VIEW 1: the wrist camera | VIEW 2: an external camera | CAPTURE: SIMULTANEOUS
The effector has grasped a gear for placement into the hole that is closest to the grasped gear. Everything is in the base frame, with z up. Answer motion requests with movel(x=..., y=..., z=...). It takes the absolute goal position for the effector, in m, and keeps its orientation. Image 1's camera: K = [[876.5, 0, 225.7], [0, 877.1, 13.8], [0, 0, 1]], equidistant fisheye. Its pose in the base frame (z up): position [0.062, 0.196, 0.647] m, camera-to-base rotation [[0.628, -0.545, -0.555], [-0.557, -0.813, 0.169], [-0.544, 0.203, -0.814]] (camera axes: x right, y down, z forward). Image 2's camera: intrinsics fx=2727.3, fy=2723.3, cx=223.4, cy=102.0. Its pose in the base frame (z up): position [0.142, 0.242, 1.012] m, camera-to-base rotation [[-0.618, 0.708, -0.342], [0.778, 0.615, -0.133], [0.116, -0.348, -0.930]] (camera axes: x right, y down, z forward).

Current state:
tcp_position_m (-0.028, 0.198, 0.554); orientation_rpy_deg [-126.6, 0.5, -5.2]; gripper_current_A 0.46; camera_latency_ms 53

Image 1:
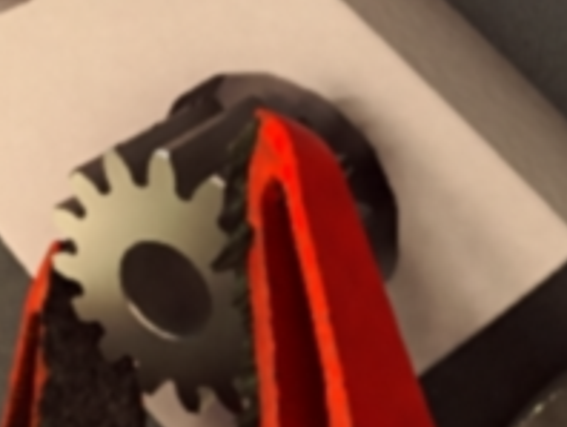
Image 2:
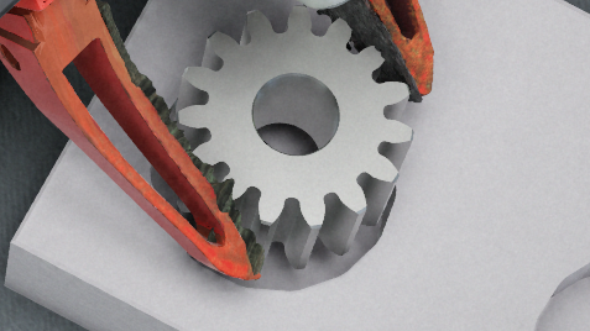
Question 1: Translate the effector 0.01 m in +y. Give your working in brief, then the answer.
Now at (-0.028, 0.198, 0.554)
Move by (0.000, 0.010, 0.000)
x: -0.028 + 0.000 = -0.028
y: 0.198 + 0.010 = 0.208
z: 0.554 + 0.000 = 0.554
=> movel(x=-0.028, y=0.208, z=0.554)
